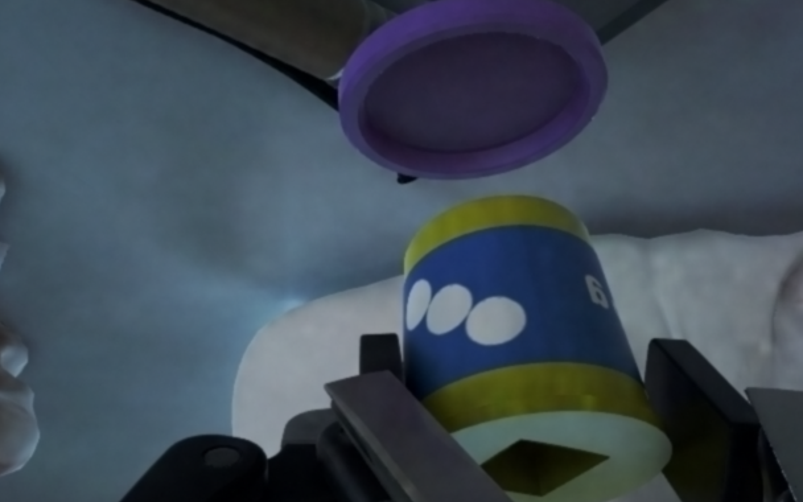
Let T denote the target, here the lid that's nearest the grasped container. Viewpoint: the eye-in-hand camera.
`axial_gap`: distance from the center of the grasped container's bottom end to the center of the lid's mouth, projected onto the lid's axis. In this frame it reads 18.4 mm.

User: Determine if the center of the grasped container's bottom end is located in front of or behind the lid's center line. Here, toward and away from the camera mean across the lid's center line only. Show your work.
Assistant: Leading end at [495, 251], lid at [472, 110]
Gap along the axis ≈ 18.4 mm
Pushed straight in, it lands at [484, 176]
Its miss has a component of 67.0 px away from the viewer
Scale that way ≈ 2.73 px/mm
Offset = 67.0 / 2.73 = 24.5 mm
Answer: behind
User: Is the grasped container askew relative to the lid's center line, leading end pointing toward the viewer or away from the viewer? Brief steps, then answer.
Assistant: If it were straight, the grasped container would be seen about 63° from end-on
It's seen about 55° from end-on
Its tail end leans 63 - 55 = 8° toward the viewer, so its leading end points away from the viewer
Answer: away
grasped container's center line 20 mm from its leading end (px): [509, 335]
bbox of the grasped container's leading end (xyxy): [404, 192, 588, 301]
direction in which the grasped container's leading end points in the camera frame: [-0.05, -0.80, 0.60]
